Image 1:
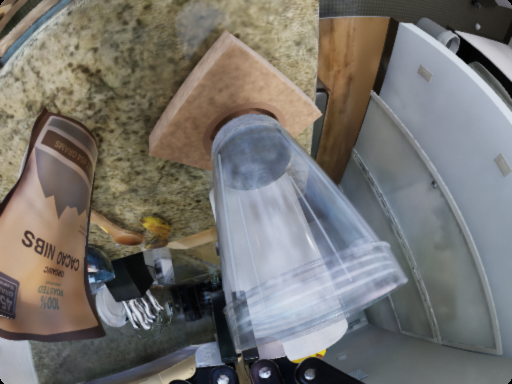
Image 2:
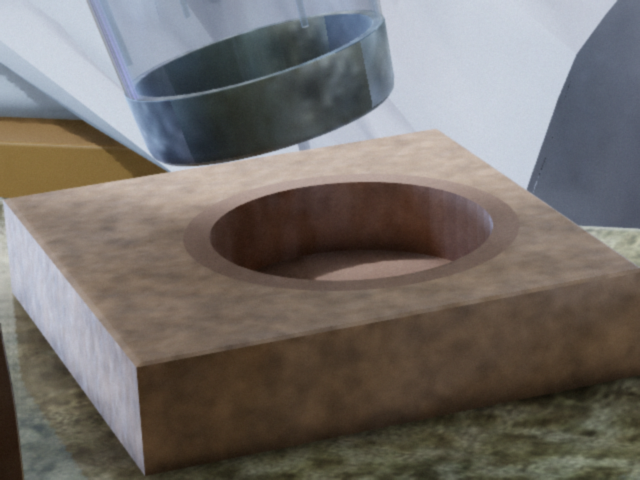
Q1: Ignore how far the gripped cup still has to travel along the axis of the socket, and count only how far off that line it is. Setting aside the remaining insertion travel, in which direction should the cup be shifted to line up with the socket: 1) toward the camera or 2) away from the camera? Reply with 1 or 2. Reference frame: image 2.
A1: 1

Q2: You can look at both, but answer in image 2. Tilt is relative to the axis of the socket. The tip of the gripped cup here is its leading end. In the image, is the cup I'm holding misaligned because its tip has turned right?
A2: Yes

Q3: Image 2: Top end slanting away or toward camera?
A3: away

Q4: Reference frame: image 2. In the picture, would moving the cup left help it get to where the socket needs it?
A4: No

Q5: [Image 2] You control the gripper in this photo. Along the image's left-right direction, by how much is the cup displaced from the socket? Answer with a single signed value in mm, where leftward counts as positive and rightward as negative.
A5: +20.0 mm
